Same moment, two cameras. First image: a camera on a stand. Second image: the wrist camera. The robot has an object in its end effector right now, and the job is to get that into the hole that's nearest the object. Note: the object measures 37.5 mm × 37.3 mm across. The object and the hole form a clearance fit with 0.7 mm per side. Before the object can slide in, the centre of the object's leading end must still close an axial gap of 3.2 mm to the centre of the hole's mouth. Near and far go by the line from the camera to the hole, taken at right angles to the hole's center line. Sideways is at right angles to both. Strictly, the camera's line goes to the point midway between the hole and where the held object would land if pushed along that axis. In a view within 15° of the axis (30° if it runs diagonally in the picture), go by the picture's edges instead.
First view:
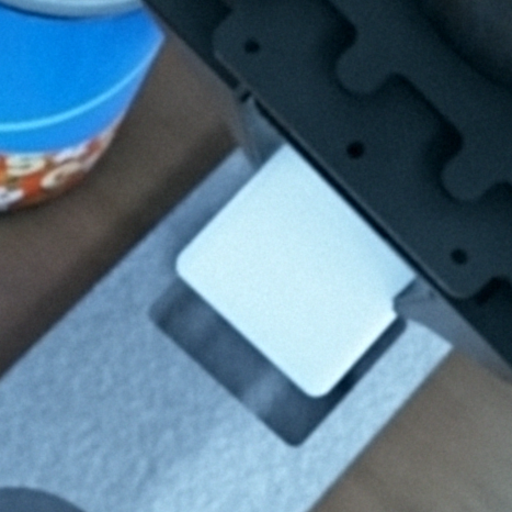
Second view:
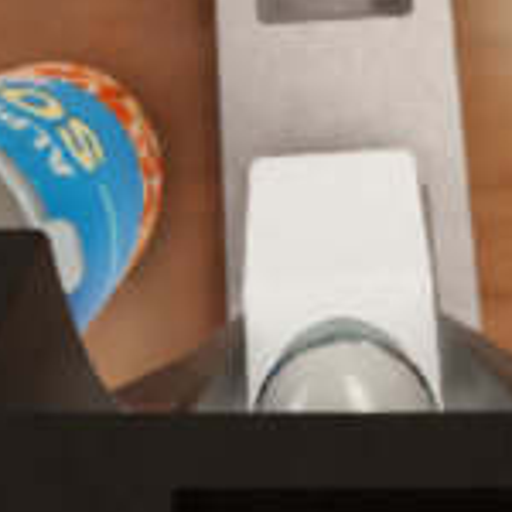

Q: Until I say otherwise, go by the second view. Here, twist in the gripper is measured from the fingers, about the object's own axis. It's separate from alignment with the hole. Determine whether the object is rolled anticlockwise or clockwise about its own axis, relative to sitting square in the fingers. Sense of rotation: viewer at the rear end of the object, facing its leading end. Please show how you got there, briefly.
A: Across its leading end, its midline runs from [255, 241] to [418, 231]
Square in the fingers, that would run from [255, 236] to [418, 235]
So it's rolled about 3° anticlockwise
=> Anticlockwise

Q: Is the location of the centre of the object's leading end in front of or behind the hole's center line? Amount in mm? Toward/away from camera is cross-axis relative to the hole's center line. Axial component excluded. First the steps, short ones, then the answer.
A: The second view: leading end at [336, 236], hole at [352, 273]
The first view: leading end at [302, 271], hole at [279, 318]
Let g be the gap along the axis, d the offset away from the second view's camera, and s the offset to the right in the second view
s ≈ -3.6 mm
In the second view it looks -7.3 mm out along the axis: 0.34 g + 0.94 d + 0.02 s = -7.3
In the first view it looks 9.7 mm out along the axis: 0.5 g - 0.85 d - 0.14 s = 9.7
Solving: g = 3.3 mm, d = -8.9 mm
=> 8.9 mm in front

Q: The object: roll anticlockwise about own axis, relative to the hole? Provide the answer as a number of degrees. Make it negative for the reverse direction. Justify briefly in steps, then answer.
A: Across its leading end, its midline runs from [255, 241] to [418, 231]
Matched to the hole, that would run from [255, 240] to [418, 231]
So it's rolled about 0°
=> 0

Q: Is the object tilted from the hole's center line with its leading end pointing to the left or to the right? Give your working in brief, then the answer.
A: Leading end at [336, 236]
50 mm back along its center line: [343, 368]
If it were straight, that would be at [332, 343]
The difference has a component of 11.0 px to the right
At about 6.14 px/mm, that's 11.0 / 6.14 = 1.8 mm
Its rear end leans asin(1.8 / 50) = 2° that way, so its leading end points to the left
=> Left

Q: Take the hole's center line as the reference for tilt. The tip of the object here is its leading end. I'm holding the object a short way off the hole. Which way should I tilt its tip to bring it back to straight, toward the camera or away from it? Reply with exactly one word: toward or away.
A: away

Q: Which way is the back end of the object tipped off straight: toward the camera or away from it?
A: The back end is tipped away from the camera.
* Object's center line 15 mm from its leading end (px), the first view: [326, 243]
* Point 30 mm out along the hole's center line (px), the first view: [331, 251]
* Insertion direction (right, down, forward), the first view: [-0.26, 0.41, 0.87]
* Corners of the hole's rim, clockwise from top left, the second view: [264, 188], [429, 180], [444, 363], [272, 370]
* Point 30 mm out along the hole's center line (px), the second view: [353, 336]
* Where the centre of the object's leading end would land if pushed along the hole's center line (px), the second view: [336, 231]
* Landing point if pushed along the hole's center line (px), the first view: [297, 278]
